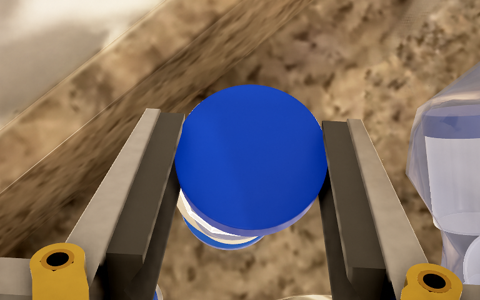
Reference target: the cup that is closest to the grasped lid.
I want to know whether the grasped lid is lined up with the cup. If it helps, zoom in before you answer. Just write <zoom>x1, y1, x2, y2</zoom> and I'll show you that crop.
<zoom>140, 10, 430, 300</zoom>
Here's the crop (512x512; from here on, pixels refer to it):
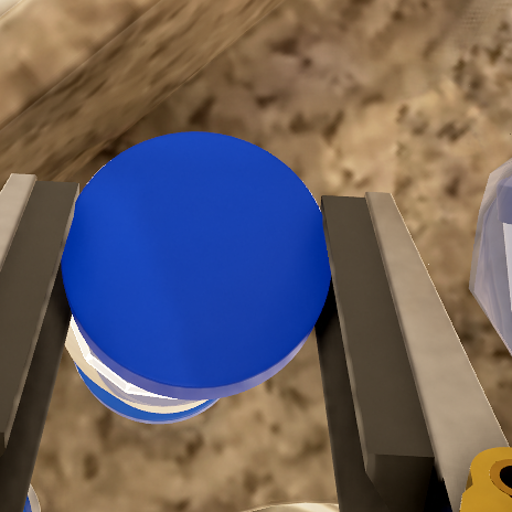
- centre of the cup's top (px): (164, 297)
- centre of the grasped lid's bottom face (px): (195, 271)
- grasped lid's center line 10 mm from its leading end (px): (196, 253)
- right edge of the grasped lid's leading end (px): (324, 272)
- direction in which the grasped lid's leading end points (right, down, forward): [-0.01, 0.32, 0.95]
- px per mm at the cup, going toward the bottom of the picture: 4.9
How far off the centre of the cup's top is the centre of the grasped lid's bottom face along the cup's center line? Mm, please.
Hard to tell when looking along the axis: roughly 18 to 39 mm. A side view would help.
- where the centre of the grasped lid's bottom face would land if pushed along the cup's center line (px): (191, 298)
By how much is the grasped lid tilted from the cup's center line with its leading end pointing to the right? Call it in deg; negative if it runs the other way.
0
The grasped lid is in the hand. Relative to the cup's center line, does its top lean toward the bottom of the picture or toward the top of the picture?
up
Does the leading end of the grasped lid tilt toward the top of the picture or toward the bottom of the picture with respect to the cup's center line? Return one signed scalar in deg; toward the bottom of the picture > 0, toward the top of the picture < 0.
+6
